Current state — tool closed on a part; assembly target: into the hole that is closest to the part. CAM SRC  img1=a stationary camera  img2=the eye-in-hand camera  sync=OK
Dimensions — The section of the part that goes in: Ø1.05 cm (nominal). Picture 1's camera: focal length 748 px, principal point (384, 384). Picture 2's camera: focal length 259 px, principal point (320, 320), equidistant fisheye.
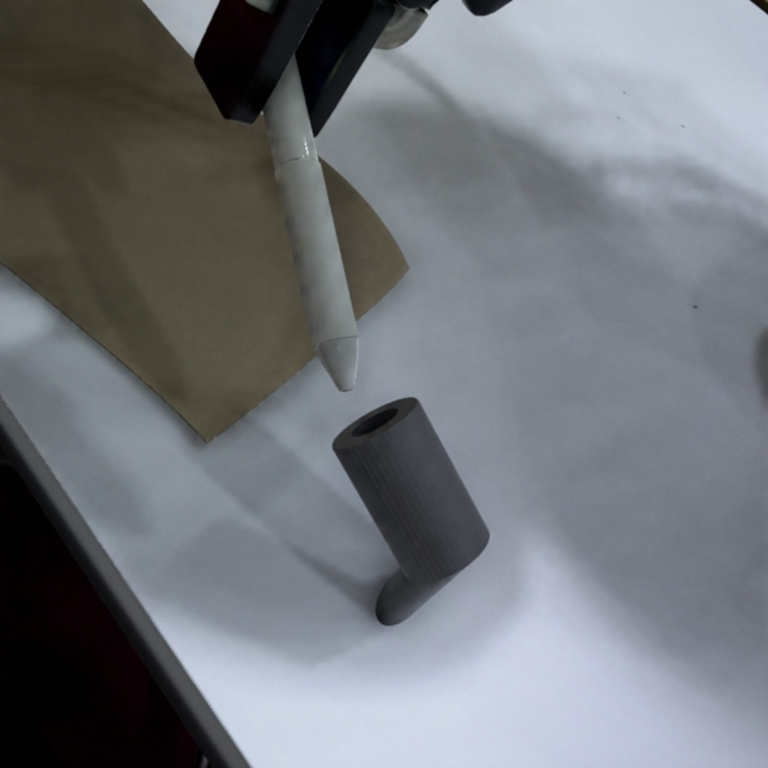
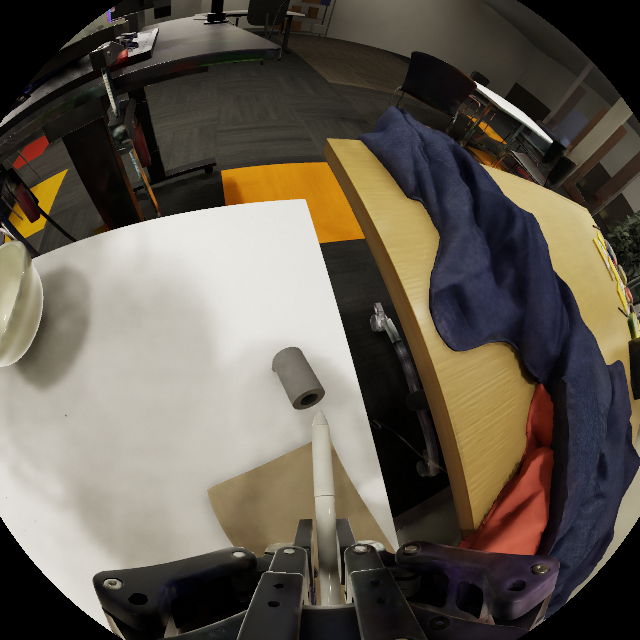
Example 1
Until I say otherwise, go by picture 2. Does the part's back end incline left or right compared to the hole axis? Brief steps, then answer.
Leading end at (319, 410)
50 mm back along its center line: (324, 493)
If it were straight, that would be at (361, 482)
The difference has a component of 37.1 px left
At about 1.89 px/mm, that's 37.1 / 1.89 = 19.6 mm
Its back end leans asin(19.6 / 50) = 23° that way, so its leading end points right
Answer: Left
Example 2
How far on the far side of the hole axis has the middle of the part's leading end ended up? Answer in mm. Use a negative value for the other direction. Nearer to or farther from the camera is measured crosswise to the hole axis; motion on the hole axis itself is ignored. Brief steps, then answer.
Picture 2: leading end at (319, 410), hole at (309, 399)
Picture 1: leading end at (346, 390), hole at (374, 422)
Let g be the gap along the axis, d the offset away from picture 2's camera, and s the offset to the right in picture 2
s ≈ 2.2 mm
In picture 2 it looks 9.0 mm out along the axis: 0.89 g + 0.45 d = 9.0
In picture 1 it looks -2.0 mm across the axis (right is positive): -0.8 d - 0.61 s = -2.0
Solving: g = 9.7 mm, d = 0.8 mm
Answer: +0.8
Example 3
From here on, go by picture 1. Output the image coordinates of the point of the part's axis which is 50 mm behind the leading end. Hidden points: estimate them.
(299, 176)
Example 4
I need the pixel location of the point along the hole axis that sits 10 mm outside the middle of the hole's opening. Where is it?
(353, 384)
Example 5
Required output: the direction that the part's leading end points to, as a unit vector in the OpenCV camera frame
[0.22, 0.97, -0.08]
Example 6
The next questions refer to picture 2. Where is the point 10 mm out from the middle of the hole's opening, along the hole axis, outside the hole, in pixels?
(316, 412)
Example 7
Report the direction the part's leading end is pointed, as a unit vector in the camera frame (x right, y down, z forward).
[-0.05, -0.71, 0.71]
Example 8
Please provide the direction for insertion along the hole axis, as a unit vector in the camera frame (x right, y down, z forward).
[-0.44, -0.62, 0.65]
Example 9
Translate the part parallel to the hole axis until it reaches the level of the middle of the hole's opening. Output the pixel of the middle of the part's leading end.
(312, 398)
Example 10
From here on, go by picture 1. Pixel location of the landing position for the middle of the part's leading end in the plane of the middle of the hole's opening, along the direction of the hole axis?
(367, 427)
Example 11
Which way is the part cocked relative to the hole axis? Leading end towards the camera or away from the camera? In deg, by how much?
Towards, 17 degrees
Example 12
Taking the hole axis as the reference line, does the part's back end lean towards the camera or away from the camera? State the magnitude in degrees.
Away, 17 degrees
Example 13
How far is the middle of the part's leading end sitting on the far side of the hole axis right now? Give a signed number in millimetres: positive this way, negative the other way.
-1.2
